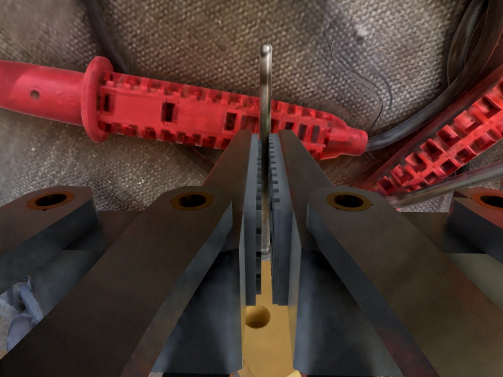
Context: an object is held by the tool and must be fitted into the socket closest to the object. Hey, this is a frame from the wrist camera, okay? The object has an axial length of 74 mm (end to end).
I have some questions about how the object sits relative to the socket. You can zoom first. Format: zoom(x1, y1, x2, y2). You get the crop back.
zoom(140, 167, 350, 377)
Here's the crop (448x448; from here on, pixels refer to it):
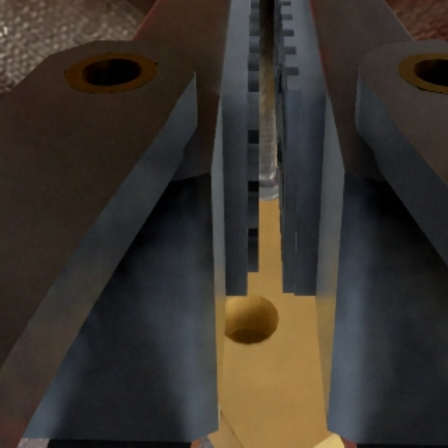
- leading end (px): (265, 193)
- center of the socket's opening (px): (248, 318)
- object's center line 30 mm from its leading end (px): (266, 36)
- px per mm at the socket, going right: 4.8
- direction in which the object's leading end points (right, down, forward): [0.01, 0.93, 0.38]
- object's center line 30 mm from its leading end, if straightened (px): (270, 47)
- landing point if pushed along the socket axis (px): (259, 334)
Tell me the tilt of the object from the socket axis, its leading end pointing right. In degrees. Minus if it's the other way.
1
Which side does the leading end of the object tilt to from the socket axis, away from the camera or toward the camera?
toward
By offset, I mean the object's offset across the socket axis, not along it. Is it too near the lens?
Yes
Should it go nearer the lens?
No
